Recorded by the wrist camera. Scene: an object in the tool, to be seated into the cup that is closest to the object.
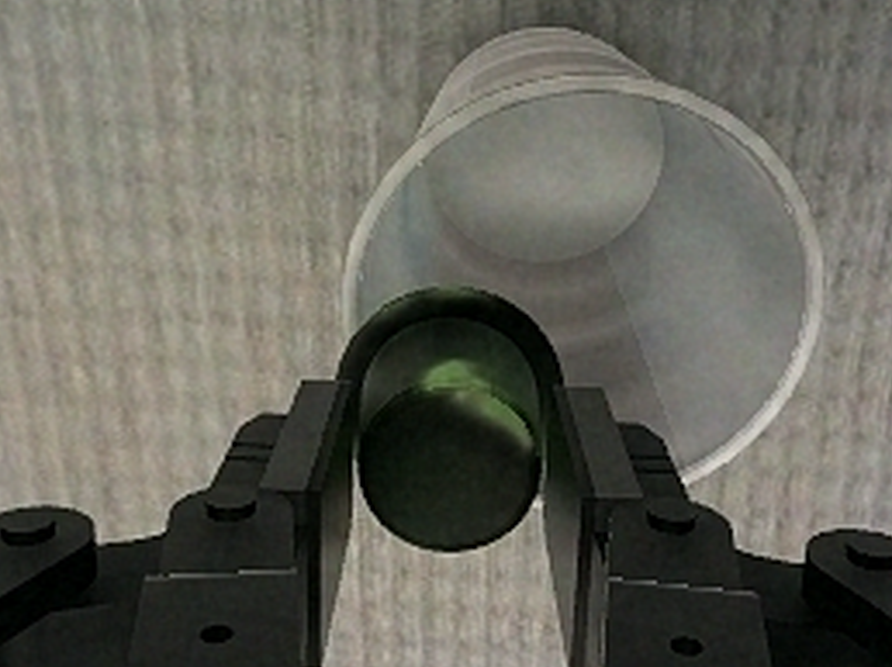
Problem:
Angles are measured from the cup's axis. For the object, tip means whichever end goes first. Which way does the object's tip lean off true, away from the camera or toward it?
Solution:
Away

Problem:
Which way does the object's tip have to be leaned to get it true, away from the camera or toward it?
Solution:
Toward

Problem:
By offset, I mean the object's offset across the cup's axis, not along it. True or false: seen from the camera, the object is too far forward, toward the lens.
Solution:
False

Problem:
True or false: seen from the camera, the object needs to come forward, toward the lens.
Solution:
True

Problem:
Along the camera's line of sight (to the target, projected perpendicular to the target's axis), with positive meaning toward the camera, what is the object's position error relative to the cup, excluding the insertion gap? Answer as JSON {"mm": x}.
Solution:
{"mm": -7}

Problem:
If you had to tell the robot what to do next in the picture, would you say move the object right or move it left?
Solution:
I'd say move it right.

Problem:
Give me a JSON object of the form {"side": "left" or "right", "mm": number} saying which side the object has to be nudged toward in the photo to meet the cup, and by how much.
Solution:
{"side": "right", "mm": 21}

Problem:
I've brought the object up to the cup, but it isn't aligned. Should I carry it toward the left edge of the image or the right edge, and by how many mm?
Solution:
The right edge, 21 mm
